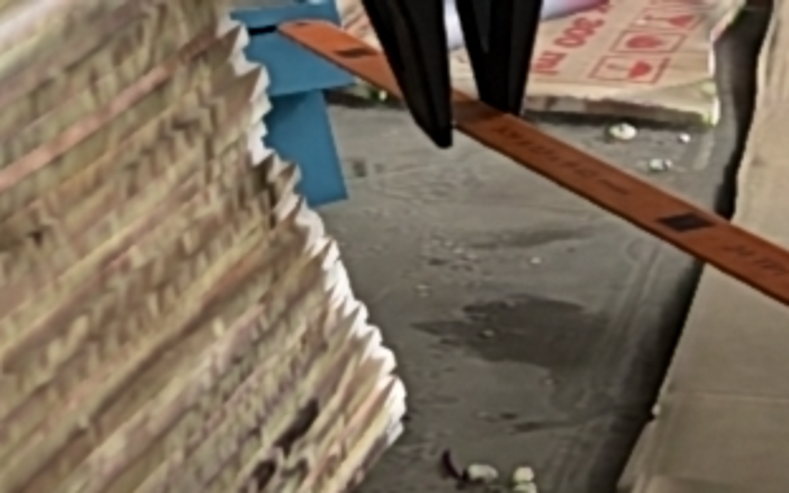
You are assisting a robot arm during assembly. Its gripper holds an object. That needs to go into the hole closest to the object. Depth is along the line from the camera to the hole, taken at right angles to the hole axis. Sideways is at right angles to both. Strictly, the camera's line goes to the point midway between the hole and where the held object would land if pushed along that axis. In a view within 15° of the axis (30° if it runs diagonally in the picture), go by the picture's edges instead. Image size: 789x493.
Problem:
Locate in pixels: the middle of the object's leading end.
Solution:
(296, 23)
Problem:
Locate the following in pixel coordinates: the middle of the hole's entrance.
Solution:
(268, 29)
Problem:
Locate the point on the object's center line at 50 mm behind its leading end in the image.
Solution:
(357, 54)
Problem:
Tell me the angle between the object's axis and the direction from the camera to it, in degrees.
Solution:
17°
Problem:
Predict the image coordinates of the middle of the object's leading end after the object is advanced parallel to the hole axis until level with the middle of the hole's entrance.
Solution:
(276, 26)
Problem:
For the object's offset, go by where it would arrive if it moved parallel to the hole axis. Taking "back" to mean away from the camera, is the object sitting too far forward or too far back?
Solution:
too far back
